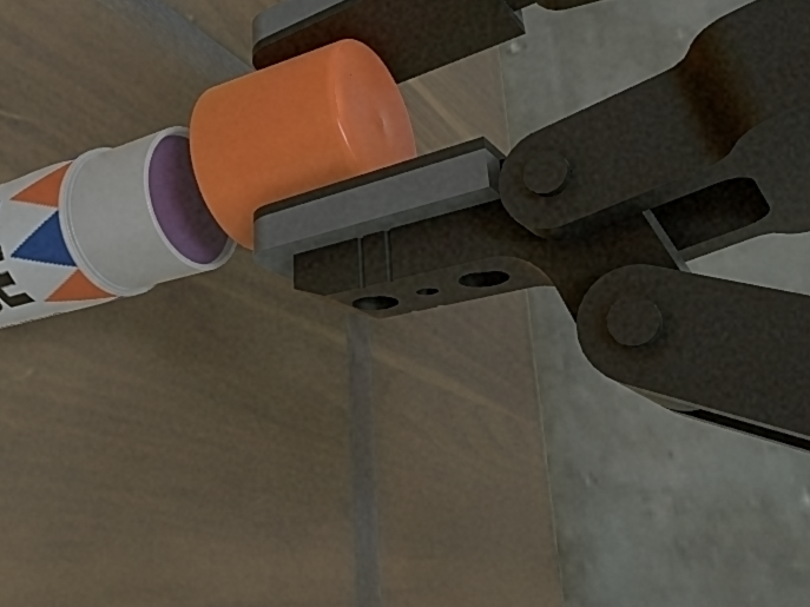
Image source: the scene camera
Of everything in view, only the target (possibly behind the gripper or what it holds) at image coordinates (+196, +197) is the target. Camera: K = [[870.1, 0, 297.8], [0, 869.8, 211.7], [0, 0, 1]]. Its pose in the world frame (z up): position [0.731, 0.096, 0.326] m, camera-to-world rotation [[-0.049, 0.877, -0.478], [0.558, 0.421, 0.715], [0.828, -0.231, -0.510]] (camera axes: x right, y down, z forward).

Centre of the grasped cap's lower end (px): (242, 168)
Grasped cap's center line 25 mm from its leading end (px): (381, 122)
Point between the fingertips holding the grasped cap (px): (321, 145)
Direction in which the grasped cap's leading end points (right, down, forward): [-0.84, 0.24, 0.48]
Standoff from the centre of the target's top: 11.4 mm
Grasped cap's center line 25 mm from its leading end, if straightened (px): (379, 123)
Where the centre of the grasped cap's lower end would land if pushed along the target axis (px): (188, 185)

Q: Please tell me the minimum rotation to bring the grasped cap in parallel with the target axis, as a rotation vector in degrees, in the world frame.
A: [1, 1, 0]

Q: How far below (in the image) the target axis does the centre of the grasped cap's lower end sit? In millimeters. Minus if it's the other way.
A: -2.2

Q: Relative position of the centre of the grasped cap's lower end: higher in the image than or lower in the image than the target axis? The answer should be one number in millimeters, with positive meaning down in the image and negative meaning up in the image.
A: -2.2

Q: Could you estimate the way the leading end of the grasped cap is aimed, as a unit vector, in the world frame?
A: [0.03, -0.02, -1.00]

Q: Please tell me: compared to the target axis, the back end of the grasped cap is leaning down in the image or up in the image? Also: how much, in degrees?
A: 0°

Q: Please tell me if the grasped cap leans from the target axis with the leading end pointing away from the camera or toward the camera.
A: Toward

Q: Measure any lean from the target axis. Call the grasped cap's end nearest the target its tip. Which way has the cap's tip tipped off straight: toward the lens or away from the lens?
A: Toward the lens, by 2°.

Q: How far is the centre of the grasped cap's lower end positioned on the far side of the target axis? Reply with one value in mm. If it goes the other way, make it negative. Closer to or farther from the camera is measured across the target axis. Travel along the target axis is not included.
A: -1.2

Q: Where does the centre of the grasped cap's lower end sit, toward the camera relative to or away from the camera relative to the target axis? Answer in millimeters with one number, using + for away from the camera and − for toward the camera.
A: -1.2

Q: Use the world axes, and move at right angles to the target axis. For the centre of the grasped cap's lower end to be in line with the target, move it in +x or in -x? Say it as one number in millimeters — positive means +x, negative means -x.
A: 1.1

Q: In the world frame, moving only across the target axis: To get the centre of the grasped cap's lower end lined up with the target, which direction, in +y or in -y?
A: +y
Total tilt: 2°
